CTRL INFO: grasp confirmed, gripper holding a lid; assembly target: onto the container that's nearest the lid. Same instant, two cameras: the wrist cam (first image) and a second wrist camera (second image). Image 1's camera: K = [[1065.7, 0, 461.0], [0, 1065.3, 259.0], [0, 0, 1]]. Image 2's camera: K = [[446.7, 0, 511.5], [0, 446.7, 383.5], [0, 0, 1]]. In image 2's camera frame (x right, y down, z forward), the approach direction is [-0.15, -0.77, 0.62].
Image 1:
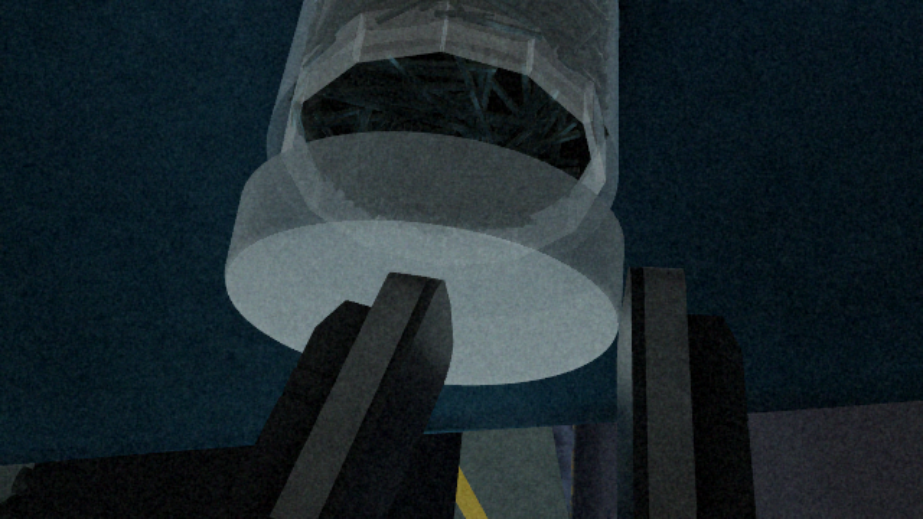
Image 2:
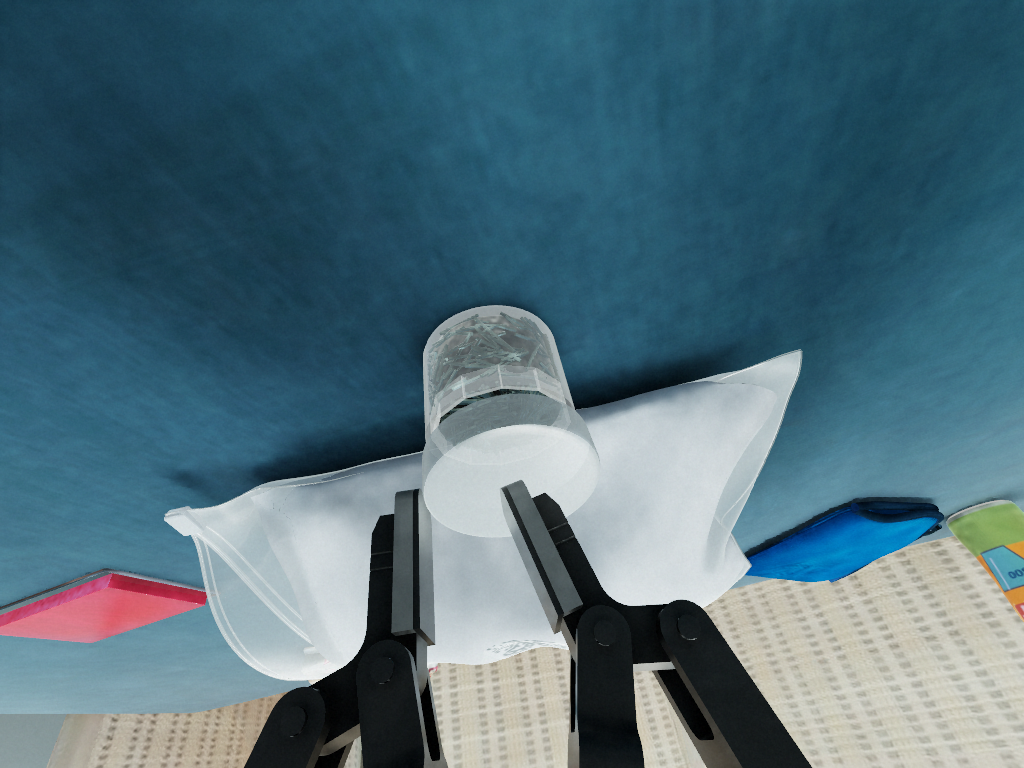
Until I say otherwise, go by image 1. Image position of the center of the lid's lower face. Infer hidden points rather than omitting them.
(431, 238)
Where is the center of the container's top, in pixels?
(442, 168)
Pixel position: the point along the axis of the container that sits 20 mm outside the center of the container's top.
(427, 278)
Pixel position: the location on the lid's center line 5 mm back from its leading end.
(427, 270)
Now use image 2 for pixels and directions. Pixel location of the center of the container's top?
(502, 430)
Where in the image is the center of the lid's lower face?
(507, 457)
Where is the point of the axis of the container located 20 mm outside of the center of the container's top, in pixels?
(510, 483)
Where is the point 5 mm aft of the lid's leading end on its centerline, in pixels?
(510, 469)
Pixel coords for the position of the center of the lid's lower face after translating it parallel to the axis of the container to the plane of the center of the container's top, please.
(503, 427)
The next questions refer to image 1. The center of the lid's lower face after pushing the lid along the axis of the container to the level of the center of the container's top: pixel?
(439, 176)
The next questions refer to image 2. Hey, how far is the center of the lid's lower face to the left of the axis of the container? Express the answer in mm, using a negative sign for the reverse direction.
-0.5
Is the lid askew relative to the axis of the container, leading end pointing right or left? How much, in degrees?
2° left
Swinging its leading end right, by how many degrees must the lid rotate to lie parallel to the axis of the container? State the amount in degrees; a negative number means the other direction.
2
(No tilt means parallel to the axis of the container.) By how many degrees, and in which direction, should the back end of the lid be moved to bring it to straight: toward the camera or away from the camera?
10°, away from the camera
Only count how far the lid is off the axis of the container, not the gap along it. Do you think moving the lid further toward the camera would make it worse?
Yes
